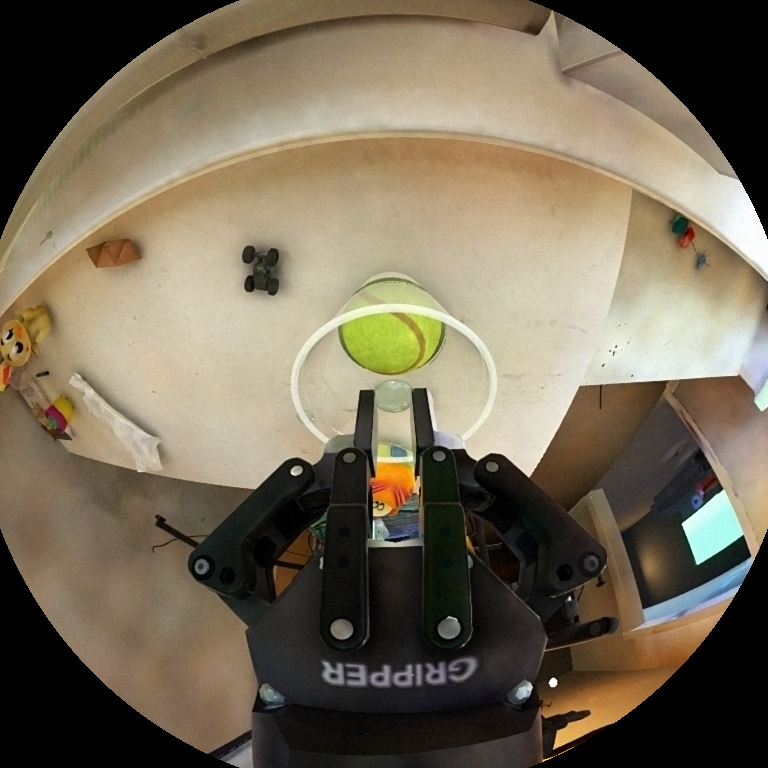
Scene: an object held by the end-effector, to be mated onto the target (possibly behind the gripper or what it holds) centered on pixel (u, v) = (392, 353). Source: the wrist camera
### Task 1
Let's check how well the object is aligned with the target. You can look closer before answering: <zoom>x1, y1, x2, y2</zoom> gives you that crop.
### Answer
<zoom>360, 300, 480, 420</zoom>
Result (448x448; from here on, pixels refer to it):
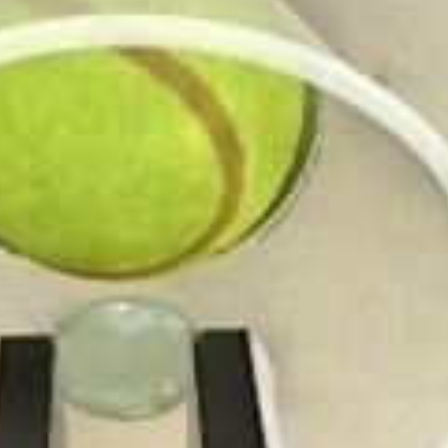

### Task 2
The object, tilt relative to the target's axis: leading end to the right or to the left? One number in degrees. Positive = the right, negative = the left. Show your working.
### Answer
Leading end at [126, 342]
10 mm back along its center line: [127, 402]
If it were straight, that would be at [128, 397]
The difference has a component of 0.7 px to the left
At about 8.2 px/mm, that's 0.7 / 8.2 = 0.1 mm
Its back end leans asin(0.1 / 10) = 1° that way, so its leading end points to the right
Answer: 1

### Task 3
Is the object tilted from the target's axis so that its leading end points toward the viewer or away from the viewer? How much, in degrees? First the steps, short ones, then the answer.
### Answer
If it were straight, the object would be seen about 42° from end-on
It's seen about 47° from end-on
Its back end leans 47 - 42 = 5° away from the viewer, so its leading end points toward the viewer
Answer: toward, 5°

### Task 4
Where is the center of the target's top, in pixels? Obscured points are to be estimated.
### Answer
[122, 200]

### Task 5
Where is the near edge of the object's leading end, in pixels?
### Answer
[123, 286]

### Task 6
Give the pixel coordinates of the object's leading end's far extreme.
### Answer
[128, 393]

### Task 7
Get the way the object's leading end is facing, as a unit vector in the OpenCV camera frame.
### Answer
[0.01, -0.71, 0.71]

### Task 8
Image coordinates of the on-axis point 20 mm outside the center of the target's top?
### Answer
[125, 283]

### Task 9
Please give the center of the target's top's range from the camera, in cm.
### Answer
15.9 cm

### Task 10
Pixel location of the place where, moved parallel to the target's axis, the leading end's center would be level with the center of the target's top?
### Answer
[120, 208]
